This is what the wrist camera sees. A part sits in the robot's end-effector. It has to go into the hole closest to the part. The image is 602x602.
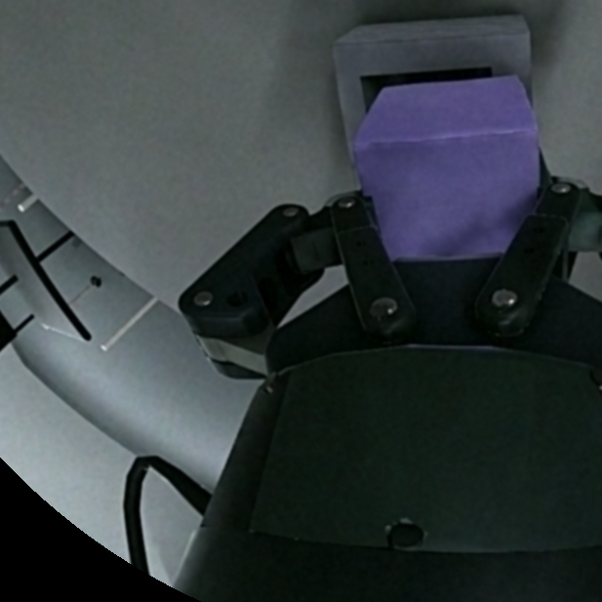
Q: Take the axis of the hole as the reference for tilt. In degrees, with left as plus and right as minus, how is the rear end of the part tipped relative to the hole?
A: -5°

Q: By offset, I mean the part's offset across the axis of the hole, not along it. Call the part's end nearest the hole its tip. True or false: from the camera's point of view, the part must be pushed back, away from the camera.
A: True

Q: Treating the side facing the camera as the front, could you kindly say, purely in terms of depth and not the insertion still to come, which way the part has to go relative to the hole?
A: Toward the back

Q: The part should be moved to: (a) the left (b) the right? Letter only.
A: a

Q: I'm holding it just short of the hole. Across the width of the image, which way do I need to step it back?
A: To the left.
